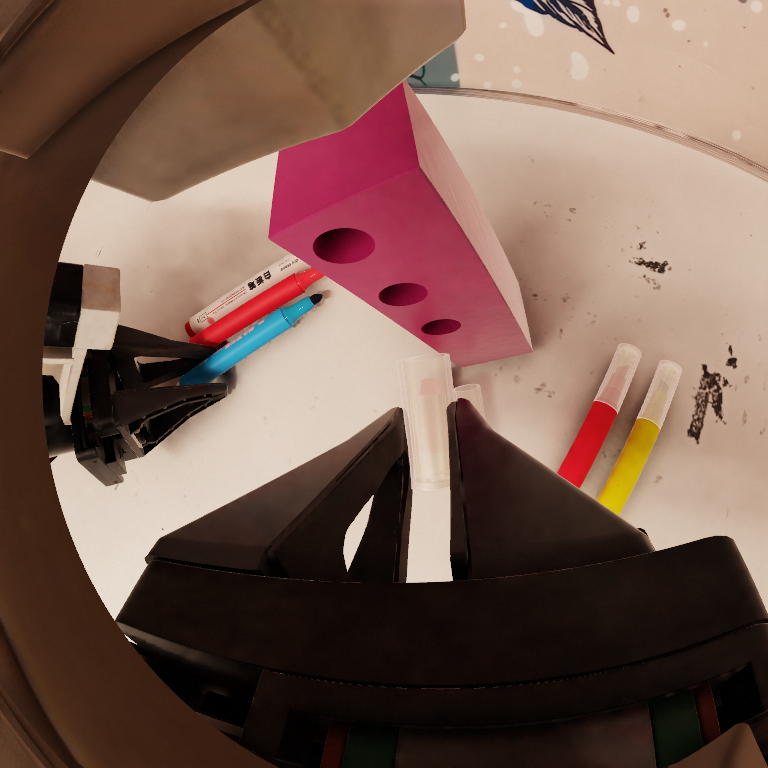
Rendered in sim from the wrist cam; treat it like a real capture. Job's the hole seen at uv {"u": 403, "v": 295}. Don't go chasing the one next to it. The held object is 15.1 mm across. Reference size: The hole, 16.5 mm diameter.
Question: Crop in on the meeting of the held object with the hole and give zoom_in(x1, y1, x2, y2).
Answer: zoom_in(200, 110, 640, 550)
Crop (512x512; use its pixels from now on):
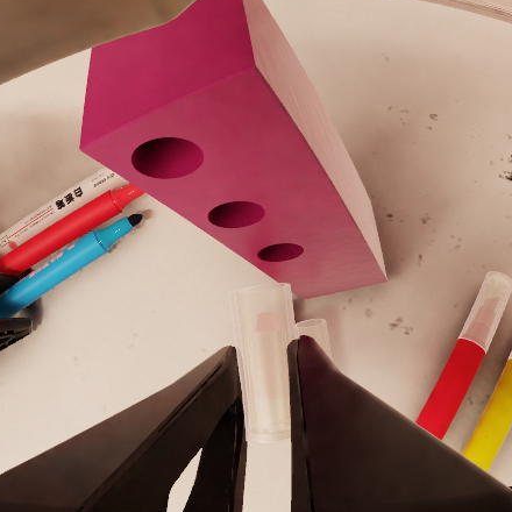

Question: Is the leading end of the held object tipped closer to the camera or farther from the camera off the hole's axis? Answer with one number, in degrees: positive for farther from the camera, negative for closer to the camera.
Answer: -12

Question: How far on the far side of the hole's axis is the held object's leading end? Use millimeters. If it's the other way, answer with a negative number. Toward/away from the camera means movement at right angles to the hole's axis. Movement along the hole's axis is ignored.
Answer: -11.5

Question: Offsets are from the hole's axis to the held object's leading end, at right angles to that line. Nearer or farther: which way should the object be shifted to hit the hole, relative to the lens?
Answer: Farther

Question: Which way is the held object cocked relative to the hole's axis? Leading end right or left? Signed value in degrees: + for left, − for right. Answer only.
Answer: 1

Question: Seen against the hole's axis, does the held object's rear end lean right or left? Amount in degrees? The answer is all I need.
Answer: 1° right
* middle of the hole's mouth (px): (236, 215)
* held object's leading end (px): (259, 288)
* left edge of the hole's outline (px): (207, 218)
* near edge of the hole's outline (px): (234, 201)
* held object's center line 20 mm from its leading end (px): (268, 370)
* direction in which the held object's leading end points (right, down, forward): [-0.11, -0.99, 0.05]
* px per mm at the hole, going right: 3.5
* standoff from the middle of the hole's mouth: 26.3 mm
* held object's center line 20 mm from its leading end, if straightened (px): (267, 370)
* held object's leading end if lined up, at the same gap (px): (244, 303)
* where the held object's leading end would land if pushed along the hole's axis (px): (248, 193)
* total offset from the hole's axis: 12.2 mm
